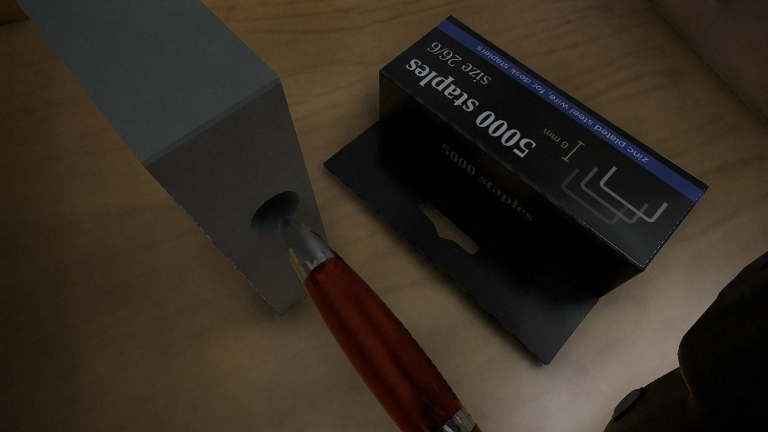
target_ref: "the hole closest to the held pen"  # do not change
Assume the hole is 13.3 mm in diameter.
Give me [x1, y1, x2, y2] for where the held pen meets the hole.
[220, 80, 460, 320]
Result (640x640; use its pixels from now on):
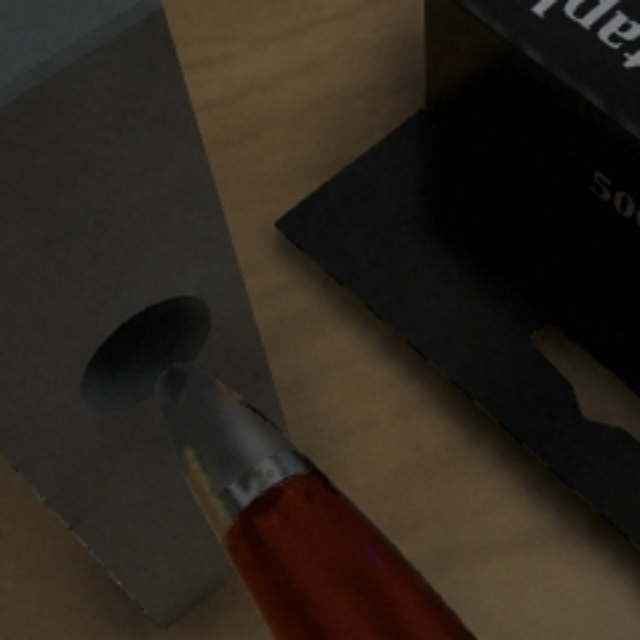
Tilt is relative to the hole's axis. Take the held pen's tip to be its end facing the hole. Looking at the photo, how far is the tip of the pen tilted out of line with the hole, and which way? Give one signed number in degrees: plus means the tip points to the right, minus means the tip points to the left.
4°
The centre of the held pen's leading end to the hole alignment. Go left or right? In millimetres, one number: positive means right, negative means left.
-0.4
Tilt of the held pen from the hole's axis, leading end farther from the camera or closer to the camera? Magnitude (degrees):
Closer, 1°
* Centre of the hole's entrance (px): [148, 355]
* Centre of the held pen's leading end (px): [172, 375]
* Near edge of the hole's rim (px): [121, 324]
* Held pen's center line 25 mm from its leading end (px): [348, 608]
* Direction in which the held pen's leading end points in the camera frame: [-0.62, -0.72, 0.33]
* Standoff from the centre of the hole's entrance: 2.7 mm
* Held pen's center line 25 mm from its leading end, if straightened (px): [363, 593]
